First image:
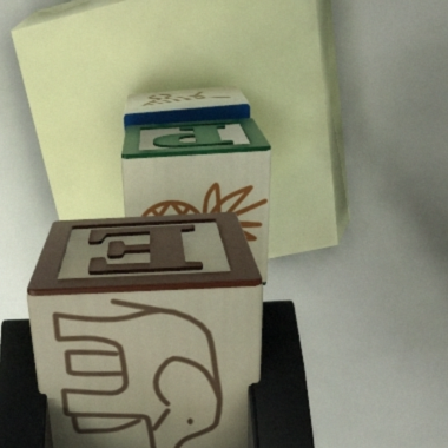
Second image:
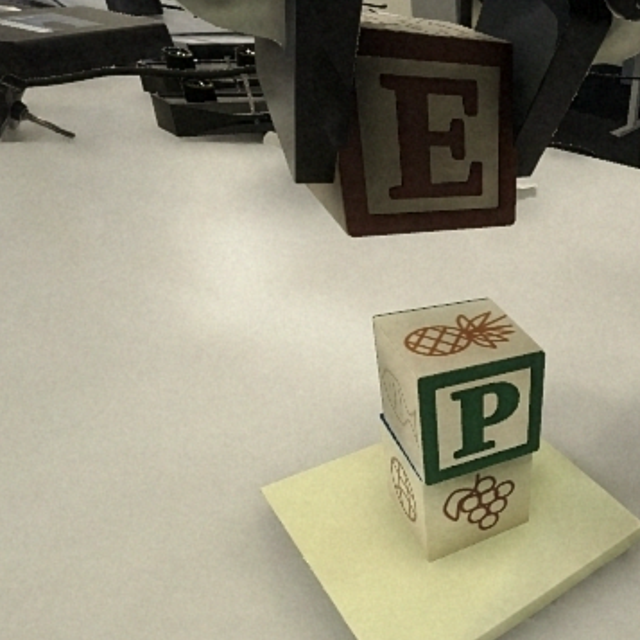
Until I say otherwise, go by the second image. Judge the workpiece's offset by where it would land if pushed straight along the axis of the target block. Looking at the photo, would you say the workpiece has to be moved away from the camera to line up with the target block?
Yes
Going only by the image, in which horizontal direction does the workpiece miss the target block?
Leftward
